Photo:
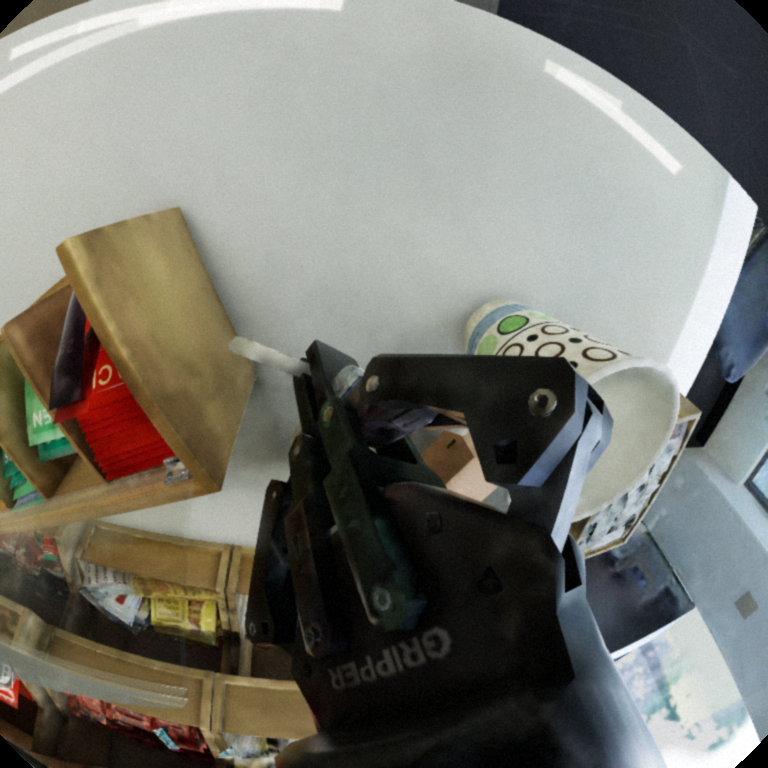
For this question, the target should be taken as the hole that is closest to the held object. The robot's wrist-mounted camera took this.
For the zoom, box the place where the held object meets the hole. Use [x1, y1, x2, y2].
[420, 380, 520, 480]
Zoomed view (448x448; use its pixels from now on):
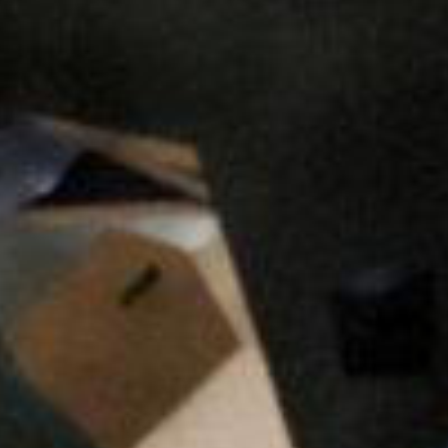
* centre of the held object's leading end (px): [210, 232]
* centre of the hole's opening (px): [139, 286]
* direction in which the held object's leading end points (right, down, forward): [0.71, 0.30, 0.64]
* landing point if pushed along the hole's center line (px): [216, 235]
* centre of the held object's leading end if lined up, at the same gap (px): [133, 284]
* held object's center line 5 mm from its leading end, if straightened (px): [187, 224]

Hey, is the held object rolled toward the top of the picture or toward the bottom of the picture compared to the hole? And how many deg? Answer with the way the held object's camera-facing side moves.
Hard to tell from this view: probably between 31° up and 1° up. A closer look or another angle would help.

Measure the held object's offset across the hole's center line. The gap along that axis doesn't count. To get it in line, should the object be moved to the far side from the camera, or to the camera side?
To the far side from the camera, 9.7 mm.

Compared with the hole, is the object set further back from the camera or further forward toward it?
Further forward

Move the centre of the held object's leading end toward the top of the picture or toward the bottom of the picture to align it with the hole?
down

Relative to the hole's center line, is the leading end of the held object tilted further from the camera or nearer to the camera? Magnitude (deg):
Hard to tell from this view: probably between 8° nearer and 25° further. A closer look or another angle would help.
